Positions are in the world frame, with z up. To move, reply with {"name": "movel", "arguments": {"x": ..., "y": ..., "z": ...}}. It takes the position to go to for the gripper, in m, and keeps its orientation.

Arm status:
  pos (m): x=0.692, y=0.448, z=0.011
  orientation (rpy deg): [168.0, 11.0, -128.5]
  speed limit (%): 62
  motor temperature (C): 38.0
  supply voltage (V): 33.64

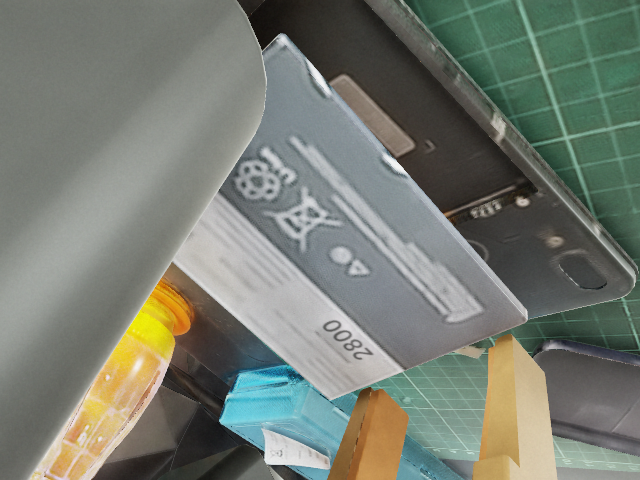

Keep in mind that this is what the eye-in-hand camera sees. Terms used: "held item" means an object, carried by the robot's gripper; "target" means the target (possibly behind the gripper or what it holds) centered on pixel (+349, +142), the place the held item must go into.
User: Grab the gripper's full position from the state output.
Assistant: x=0.692, y=0.448, z=0.011
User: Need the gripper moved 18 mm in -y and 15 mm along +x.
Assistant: {"name": "movel", "arguments": {"x": 0.707, "y": 0.430, "z": 0.011}}
